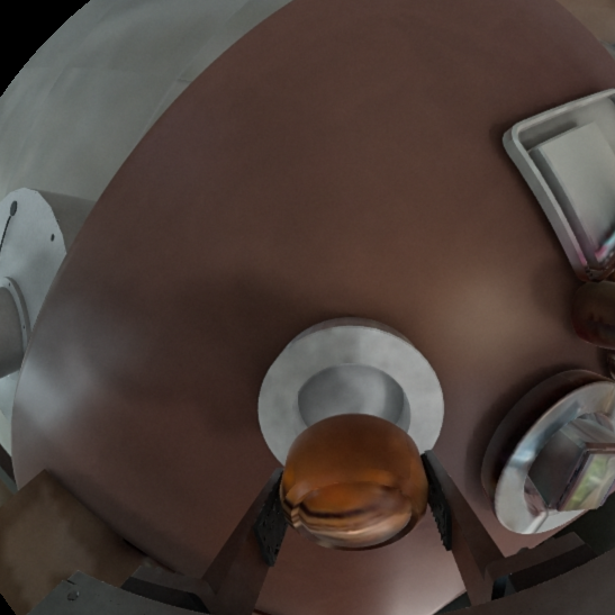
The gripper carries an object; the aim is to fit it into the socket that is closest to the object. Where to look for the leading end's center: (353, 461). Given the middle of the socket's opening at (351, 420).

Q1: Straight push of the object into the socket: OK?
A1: No. Tilt the object's rear end 9° toward the viewer, pivoting on its leading end. Shift the object 7.7 mm toward the viewer. Then push it straight in.
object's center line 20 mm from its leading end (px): (354, 489)
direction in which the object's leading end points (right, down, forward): [-0.05, -0.38, 0.92]
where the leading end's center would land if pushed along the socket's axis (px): (352, 431)
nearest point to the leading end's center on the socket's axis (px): (352, 449)
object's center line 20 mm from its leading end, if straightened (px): (354, 485)
